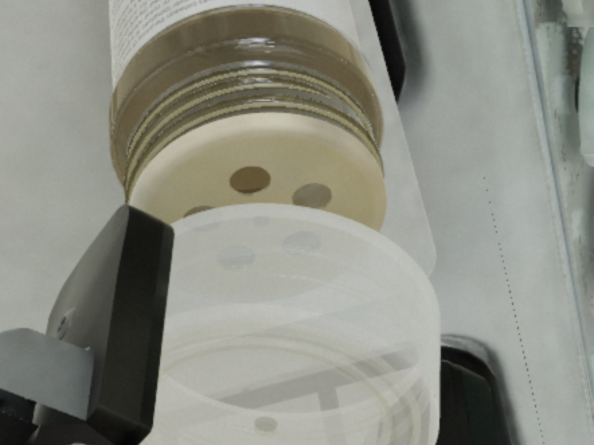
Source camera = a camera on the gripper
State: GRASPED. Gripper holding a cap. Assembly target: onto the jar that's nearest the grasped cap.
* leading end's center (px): x=278, y=317
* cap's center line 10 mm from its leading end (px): x=271, y=376
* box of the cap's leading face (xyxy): [116, 202, 440, 416]
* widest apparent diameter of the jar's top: 260 px
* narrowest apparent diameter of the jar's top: 179 px
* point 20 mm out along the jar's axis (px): x=275, y=322
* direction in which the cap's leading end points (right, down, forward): [0.05, -0.67, 0.74]
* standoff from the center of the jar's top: 26 mm
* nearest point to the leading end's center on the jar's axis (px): x=279, y=353
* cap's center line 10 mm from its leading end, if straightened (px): x=286, y=376
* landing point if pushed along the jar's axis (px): x=258, y=185
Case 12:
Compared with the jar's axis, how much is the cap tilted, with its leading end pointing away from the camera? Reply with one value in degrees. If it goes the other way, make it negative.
1.4
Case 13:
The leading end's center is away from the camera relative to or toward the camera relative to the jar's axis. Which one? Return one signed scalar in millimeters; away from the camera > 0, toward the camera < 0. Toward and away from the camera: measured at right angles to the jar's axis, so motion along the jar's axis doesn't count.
-8
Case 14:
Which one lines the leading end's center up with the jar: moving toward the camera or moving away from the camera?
away
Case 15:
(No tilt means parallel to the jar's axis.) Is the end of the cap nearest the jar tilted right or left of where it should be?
right
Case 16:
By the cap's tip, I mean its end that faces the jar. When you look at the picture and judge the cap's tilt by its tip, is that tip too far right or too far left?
The tip is too far right.
